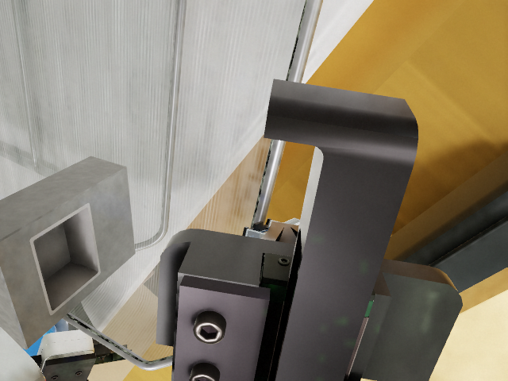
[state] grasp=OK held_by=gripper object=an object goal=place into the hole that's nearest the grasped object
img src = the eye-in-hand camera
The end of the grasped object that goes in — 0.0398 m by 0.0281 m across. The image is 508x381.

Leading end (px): [249, 255]
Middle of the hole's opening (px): [70, 258]
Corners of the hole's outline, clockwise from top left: [32, 241], [87, 206], [98, 272], [51, 311]
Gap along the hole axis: 86 mm
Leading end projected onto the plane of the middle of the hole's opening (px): [99, 204]
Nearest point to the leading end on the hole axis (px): [224, 321]
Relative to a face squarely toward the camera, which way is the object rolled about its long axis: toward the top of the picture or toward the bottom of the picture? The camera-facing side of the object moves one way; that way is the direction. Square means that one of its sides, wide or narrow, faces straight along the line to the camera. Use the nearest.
Down
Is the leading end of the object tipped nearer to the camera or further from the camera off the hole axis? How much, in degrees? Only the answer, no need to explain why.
3.9° further
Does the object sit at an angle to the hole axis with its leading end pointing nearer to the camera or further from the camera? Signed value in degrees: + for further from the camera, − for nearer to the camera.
+3.9
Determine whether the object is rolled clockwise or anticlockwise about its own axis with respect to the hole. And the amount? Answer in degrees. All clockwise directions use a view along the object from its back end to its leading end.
21.5° clockwise
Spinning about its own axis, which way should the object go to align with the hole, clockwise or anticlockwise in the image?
It should go anticlockwise.
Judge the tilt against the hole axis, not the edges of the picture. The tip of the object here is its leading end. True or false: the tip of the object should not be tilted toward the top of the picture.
True
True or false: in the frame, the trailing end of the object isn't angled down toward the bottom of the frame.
False
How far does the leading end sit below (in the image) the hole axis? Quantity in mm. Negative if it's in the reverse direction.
-30
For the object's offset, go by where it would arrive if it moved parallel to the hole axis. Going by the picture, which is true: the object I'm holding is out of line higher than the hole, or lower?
higher
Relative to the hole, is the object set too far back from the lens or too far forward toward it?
Too far back from the lens, 2 mm.
